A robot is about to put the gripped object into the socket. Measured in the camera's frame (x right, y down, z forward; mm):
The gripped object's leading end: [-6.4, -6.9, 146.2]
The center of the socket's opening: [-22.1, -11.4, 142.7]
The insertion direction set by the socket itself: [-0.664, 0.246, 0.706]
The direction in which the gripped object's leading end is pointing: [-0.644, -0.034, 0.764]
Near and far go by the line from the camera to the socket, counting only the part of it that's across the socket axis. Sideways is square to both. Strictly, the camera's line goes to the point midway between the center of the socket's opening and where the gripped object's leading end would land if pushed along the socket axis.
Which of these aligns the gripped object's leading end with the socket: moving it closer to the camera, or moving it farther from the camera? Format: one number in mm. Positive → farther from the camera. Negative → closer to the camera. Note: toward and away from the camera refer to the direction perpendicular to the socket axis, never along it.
-10.3
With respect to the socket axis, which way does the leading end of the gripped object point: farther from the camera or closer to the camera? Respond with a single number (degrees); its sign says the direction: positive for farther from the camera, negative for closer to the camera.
+9
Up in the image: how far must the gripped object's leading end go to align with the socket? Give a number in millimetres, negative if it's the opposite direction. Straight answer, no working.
+11.2
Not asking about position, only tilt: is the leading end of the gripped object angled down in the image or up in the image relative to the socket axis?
Up
